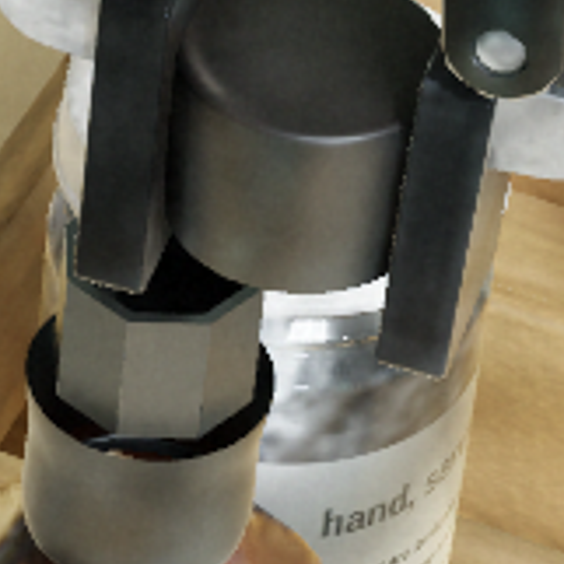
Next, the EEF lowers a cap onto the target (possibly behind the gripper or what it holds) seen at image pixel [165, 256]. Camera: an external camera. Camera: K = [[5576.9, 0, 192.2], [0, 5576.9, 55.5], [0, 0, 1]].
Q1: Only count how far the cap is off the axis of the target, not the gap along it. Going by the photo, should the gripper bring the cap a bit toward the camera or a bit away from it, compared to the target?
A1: A bit away from the camera, 6.4 mm.
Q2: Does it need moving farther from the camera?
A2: Yes.
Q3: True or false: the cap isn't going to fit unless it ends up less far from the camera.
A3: False
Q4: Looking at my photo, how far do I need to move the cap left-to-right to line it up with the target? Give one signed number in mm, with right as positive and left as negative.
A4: -12.1 mm
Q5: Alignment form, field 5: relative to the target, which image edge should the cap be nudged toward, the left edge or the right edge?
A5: Left edge
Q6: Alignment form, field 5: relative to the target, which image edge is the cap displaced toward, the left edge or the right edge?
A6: Right edge
